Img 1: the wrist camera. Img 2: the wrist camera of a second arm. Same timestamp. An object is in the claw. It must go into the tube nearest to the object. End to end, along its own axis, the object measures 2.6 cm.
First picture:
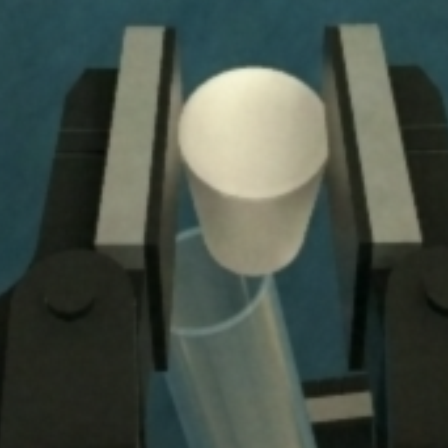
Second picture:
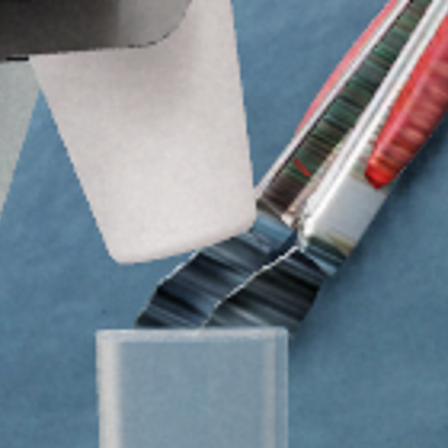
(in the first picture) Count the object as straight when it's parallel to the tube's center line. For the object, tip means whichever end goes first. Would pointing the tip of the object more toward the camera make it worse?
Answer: No
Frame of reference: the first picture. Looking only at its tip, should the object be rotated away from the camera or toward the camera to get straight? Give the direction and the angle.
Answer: Toward the camera, 16°
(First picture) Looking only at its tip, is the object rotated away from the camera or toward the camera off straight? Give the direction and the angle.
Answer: Away from the camera, 16°
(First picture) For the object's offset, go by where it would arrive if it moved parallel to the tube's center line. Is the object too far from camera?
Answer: No
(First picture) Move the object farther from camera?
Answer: Yes
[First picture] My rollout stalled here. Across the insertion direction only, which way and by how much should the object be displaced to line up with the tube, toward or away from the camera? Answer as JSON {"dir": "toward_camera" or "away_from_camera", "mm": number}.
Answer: {"dir": "away_from_camera", "mm": 2.5}
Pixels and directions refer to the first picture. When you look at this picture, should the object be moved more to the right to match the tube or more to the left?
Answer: left
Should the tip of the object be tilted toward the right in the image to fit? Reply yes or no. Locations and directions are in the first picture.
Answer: yes
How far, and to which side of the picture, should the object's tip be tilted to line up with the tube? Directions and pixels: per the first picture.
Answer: 7° to the right
